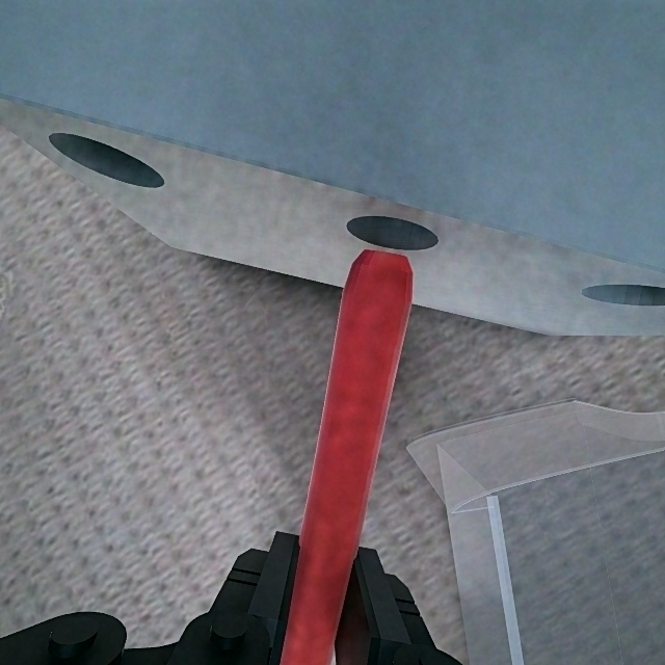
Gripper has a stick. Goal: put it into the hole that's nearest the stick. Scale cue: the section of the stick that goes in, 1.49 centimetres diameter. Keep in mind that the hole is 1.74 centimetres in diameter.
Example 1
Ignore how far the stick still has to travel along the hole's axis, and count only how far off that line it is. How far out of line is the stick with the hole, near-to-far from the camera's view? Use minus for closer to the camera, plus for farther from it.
+6 mm
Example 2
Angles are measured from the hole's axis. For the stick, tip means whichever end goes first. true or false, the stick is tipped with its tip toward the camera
true
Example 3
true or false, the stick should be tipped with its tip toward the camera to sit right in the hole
false
